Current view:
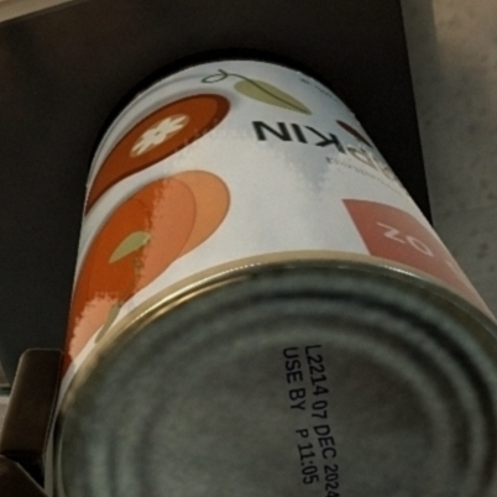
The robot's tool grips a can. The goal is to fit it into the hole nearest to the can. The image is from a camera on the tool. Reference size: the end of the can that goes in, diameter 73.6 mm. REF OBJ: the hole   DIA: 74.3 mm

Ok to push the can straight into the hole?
Yes. It's lined up and straight, so push it straight in.
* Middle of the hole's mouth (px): x=227, y=190
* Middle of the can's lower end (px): x=230, y=201
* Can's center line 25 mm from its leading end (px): x=239, y=242
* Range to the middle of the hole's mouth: 24.8 cm
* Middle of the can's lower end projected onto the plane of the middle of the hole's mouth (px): x=226, y=191
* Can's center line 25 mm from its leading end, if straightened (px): x=243, y=242
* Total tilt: 2°
